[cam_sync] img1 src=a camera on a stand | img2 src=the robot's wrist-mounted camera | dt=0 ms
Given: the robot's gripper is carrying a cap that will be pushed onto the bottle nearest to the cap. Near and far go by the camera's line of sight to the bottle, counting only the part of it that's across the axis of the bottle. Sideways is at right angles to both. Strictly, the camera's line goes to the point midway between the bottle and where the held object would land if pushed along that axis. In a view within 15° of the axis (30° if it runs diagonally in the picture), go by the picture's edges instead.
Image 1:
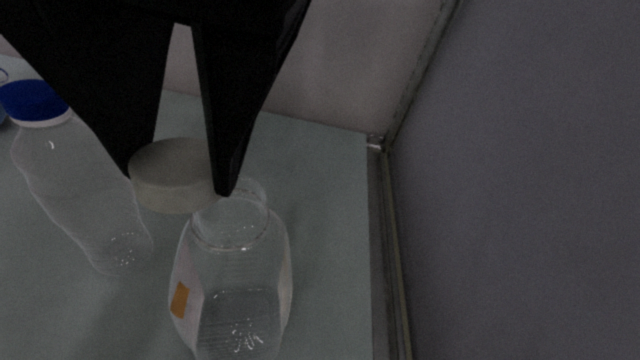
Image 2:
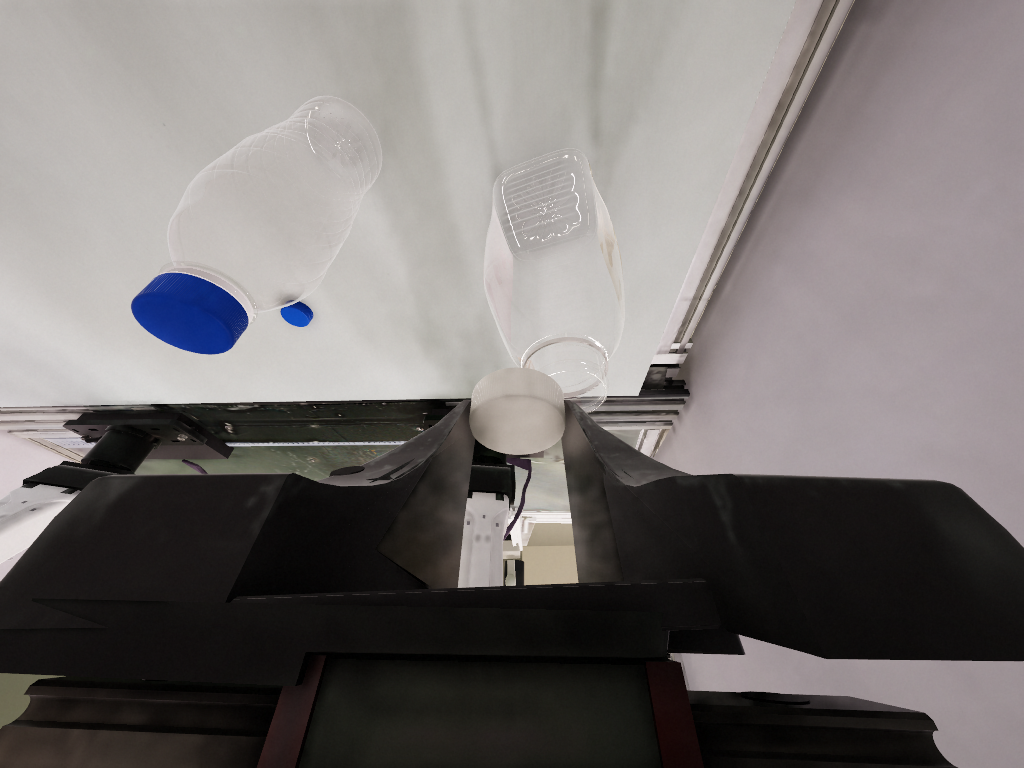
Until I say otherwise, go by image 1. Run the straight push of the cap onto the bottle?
No. Swing the cap's rear end 3° to the left and 5° nearer to the camera, pivoting on its leading end. Shift the cap 19.9 mm to the right and 12.0 mm nearer to the camera. Then slide it straight on.
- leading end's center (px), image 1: (184, 184)
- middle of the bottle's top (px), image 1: (229, 197)
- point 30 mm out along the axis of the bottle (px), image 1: (225, 153)
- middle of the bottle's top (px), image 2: (567, 396)
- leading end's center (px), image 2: (517, 401)
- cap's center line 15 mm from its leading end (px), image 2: (517, 427)
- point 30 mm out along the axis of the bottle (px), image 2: (573, 454)
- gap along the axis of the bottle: 2.9 mm
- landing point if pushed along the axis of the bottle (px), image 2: (517, 396)
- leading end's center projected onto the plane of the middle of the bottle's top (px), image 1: (185, 187)
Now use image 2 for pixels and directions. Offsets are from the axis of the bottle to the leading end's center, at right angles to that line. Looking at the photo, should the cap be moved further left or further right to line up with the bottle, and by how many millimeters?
Further right, 23.2 mm
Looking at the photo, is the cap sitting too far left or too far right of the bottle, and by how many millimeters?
Too far left, 23.2 mm
